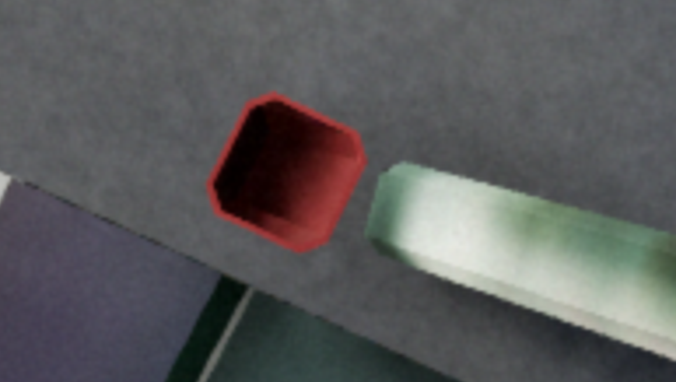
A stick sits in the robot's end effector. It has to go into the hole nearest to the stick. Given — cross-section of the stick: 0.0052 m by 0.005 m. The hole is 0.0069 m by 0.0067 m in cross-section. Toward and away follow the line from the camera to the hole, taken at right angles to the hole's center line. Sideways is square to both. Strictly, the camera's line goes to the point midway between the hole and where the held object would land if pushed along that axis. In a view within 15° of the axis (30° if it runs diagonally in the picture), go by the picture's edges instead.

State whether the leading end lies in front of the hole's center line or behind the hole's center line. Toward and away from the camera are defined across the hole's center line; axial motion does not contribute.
Behind
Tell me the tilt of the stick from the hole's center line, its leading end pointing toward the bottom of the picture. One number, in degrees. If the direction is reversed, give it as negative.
1
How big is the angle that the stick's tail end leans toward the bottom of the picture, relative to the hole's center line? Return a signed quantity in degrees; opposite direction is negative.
-1
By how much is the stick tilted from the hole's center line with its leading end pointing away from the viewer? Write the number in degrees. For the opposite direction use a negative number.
0
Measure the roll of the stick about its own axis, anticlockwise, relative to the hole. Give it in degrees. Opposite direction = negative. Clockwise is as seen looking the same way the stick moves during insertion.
11
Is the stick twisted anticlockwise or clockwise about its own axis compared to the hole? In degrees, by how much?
Anticlockwise, 11°
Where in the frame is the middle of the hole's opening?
(287, 173)
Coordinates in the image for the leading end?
(418, 214)
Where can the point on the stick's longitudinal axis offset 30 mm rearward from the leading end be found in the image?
(648, 286)
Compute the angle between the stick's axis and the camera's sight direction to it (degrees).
21°
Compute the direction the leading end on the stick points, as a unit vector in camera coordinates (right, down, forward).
[-0.46, -0.09, 0.88]
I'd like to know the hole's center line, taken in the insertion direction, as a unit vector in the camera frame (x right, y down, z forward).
[-0.45, -0.11, 0.89]
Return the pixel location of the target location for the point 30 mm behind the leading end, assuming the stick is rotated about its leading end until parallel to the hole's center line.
(642, 299)
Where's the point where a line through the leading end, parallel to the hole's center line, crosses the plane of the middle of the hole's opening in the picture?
(371, 197)
